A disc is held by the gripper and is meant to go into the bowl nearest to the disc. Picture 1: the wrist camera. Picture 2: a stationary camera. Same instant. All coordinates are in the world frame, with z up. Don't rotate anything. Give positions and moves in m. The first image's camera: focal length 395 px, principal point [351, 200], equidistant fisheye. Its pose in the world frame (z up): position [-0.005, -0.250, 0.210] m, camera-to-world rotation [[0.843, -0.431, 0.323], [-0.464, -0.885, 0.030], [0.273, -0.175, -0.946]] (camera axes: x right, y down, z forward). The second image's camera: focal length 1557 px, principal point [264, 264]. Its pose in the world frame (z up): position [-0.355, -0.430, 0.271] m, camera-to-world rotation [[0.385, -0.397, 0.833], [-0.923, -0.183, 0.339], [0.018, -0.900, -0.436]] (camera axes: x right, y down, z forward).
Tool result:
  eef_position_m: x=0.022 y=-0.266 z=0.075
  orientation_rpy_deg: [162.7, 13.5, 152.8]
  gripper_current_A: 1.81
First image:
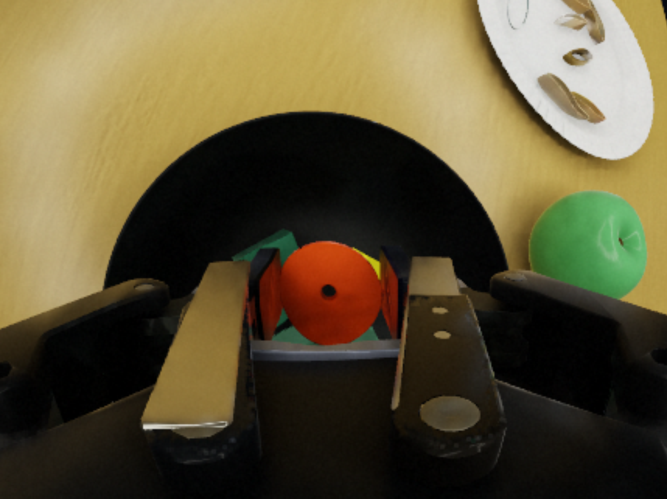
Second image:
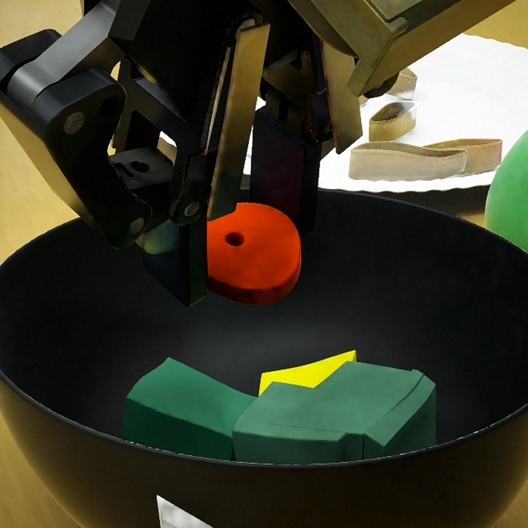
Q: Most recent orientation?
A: [162.7, 13.5, 152.8]

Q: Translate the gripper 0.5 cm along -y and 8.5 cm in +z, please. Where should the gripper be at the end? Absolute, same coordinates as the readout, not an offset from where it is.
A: x=0.022 y=-0.271 z=0.160

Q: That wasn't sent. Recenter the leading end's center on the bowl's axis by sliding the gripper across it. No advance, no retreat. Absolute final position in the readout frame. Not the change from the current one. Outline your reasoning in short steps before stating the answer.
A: Now at x=0.022 y=-0.266 z=0.075
Move by x=-0.007 y=-0.013 z=0.000
x: 0.022 - 0.007 = 0.015
y: -0.266 - 0.013 = -0.279
z: 0.075 + 0.000 = 0.075
Answer: x=0.015 y=-0.279 z=0.075
